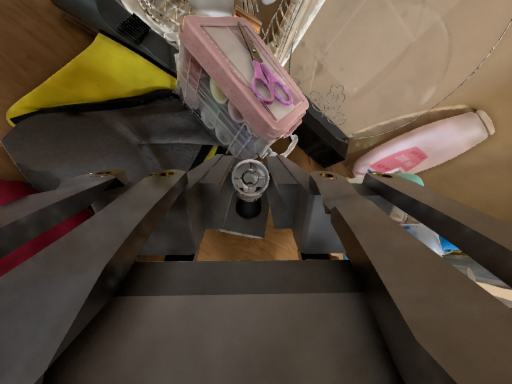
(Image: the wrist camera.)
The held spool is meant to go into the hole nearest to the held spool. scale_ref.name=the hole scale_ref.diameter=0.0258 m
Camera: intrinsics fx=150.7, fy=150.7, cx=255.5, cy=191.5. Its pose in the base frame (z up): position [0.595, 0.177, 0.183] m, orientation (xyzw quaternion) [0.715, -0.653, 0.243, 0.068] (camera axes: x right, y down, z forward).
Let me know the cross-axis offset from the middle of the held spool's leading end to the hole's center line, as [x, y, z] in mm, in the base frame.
[-11.8, 0.8, 0.5]
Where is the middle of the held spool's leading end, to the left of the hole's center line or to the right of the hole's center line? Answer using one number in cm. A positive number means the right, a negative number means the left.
+0.1
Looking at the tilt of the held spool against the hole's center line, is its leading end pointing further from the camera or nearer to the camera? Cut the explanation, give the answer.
Further
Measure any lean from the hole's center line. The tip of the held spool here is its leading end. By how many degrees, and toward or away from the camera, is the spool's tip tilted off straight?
10 degrees, away from the camera.
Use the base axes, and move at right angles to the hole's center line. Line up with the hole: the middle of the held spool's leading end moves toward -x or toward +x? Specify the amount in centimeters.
1.2 cm -x
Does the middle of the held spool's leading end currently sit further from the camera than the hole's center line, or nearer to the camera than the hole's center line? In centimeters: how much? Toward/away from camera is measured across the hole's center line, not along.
1.2 cm further
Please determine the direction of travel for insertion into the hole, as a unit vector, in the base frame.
[-0.06, -0.39, -0.92]
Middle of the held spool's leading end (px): [249, 187]
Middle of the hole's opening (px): [248, 204]
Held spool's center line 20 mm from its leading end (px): [250, 182]
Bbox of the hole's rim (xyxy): [234, 191, 262, 218]
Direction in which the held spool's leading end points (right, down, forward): [-0.05, 0.15, 0.99]
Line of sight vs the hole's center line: 14 degrees
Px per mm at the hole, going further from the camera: 1.1
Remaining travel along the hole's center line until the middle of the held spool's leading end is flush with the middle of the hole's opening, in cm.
Unclear when looking along the axis: probably 0.3 to 1.8 cm. A look from the side would settle it.
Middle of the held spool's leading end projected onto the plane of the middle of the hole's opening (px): [249, 192]
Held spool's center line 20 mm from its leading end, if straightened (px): [249, 177]
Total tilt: 10 degrees
